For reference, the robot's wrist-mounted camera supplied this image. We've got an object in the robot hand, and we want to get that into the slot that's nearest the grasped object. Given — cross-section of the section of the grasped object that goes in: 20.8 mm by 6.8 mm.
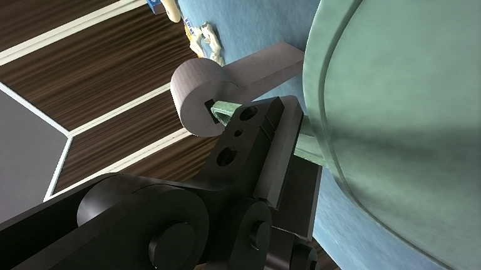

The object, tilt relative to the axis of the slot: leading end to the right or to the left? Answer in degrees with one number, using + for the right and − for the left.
-20
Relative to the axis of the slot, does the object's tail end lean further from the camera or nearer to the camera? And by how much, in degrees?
Nearer, 18°
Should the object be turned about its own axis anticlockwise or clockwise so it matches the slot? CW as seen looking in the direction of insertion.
Clockwise
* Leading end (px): [217, 113]
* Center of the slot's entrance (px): [215, 111]
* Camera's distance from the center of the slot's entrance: 12.6 cm
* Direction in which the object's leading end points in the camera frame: [-0.59, -0.24, 0.77]
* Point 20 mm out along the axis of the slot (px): [225, 129]
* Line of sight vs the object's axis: 30°
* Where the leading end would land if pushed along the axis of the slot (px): [216, 110]
